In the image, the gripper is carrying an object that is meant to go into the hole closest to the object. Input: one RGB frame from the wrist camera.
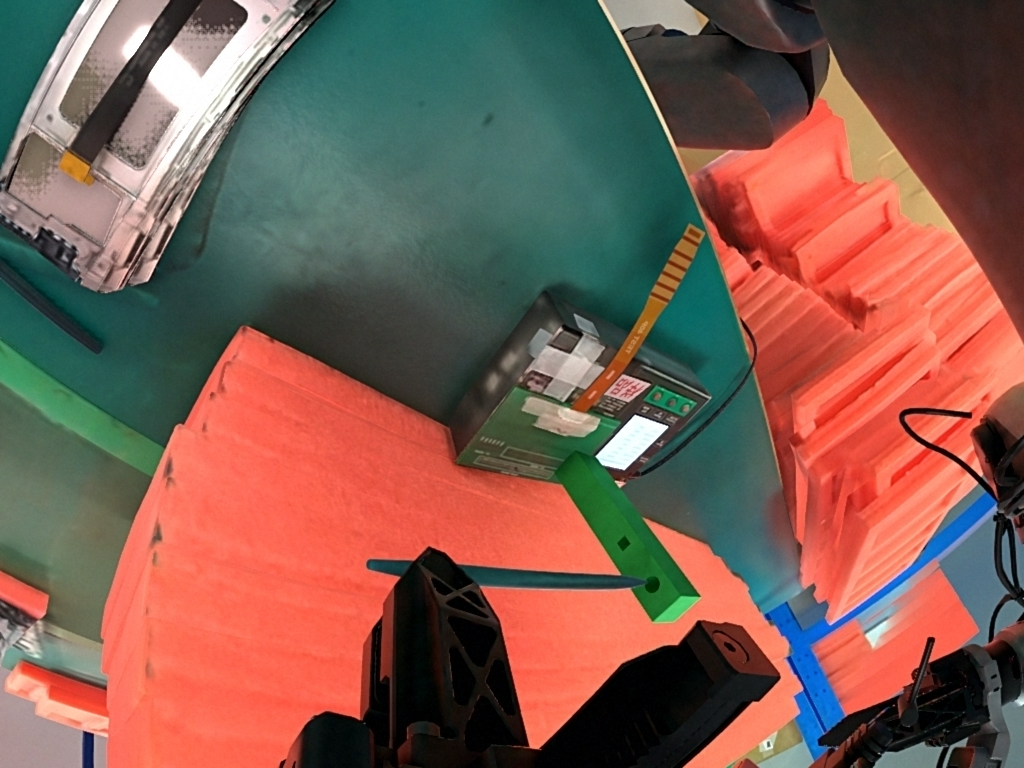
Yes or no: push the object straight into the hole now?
No. Tilt the object's tail end 3 degrees up in the image, pivoting on its leading end. Then slide it straight in.
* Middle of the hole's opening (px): (652, 584)
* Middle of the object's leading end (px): (646, 582)
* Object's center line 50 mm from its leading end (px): (574, 581)
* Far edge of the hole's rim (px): (644, 583)
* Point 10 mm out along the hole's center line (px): (640, 583)
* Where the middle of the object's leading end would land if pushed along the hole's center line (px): (651, 582)
